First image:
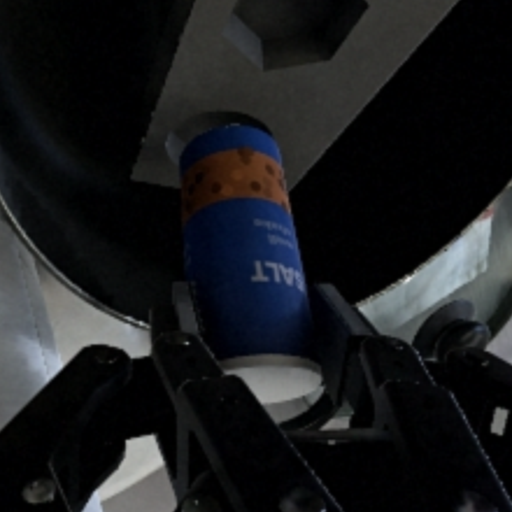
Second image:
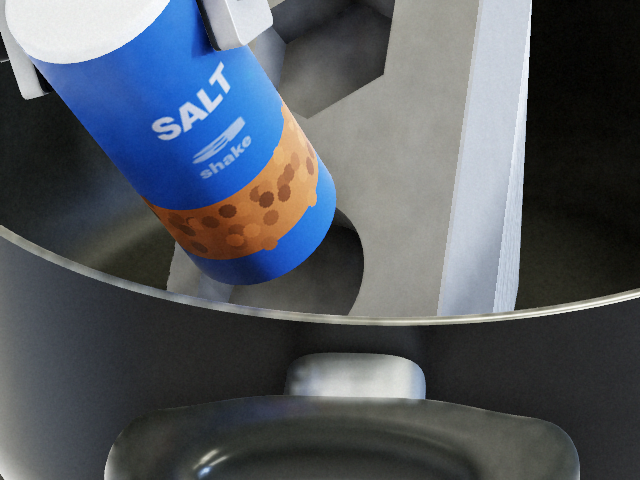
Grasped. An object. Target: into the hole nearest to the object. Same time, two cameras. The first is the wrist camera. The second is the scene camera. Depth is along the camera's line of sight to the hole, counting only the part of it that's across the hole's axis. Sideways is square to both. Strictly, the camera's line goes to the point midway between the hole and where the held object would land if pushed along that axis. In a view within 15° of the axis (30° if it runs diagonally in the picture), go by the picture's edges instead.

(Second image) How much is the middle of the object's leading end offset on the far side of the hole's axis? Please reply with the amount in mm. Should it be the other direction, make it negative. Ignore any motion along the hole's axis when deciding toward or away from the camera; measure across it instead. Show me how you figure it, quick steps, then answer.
The second image: leading end at (261, 217), hole at (279, 279)
The first image: leading end at (228, 159), hole at (219, 146)
Let g be the gap along the axis, d the offset away from the second image's camera, and s the offset downward in the second image
s ≈ -7.5 mm
In the second image it looks 13.1 mm out along the axis: 0.6 g + 0.8 d + 0.01 s = 13.1
In the first image it looks 4.9 mm out along the axis: 0.79 g - 0.53 d + 0.3 s = 4.9
Solving: g = 13.4 mm, d = 6.4 mm
Final answer: 6.4
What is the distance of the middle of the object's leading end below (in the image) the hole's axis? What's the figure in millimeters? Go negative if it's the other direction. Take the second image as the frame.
-7.5
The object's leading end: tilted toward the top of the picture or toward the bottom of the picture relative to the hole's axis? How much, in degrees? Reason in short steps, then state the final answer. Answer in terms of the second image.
Leading end at (261, 217)
50 mm back along its center line: (172, 92)
If it were straight, that would be at (159, 114)
The difference has a component of 24.6 px toward the top of the picture
At about 4.67 px/mm, that's 24.6 / 4.67 = 5.3 mm
Its rear end leans asin(5.3 / 50) = 6° that way, so its leading end points toward the bottom of the picture
Final answer: Down, 6°
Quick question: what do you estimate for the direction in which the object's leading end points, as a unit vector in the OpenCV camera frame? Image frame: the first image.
[-0.02, -0.83, 0.55]
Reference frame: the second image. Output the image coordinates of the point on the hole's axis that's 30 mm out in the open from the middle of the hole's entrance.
(222, 224)
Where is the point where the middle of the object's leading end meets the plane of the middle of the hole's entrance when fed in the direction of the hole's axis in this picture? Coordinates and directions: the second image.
(285, 241)
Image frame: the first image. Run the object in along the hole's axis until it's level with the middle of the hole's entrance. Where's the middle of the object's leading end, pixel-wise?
(227, 132)
